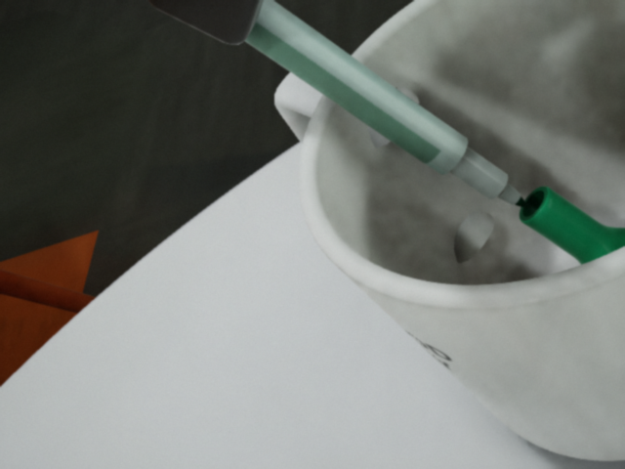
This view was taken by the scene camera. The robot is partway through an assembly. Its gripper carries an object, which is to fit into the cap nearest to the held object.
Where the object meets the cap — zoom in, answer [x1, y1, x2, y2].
[380, 120, 570, 310]
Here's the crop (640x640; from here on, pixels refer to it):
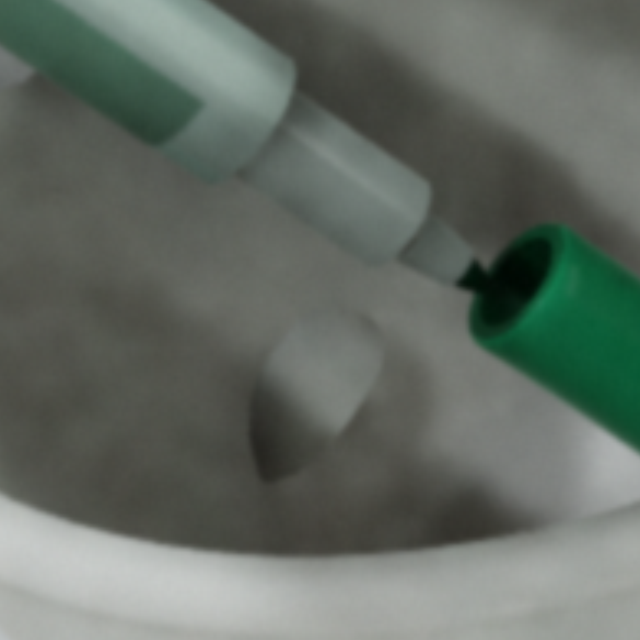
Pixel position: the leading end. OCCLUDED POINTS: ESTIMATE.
(489, 289)
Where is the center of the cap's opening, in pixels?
(515, 281)
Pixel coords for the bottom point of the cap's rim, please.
(484, 324)
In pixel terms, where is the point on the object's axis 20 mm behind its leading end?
(264, 133)
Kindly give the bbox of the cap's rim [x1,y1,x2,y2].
[479, 237, 552, 325]
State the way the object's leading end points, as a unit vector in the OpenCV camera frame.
[0.82, 0.51, 0.27]
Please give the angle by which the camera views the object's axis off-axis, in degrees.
64
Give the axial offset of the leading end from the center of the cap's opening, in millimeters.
3.3
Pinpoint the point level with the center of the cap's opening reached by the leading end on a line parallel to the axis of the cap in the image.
(525, 314)
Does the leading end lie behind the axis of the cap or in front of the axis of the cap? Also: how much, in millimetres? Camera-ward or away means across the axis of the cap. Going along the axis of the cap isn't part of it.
4.2 mm in front
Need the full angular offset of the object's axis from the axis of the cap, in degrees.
0
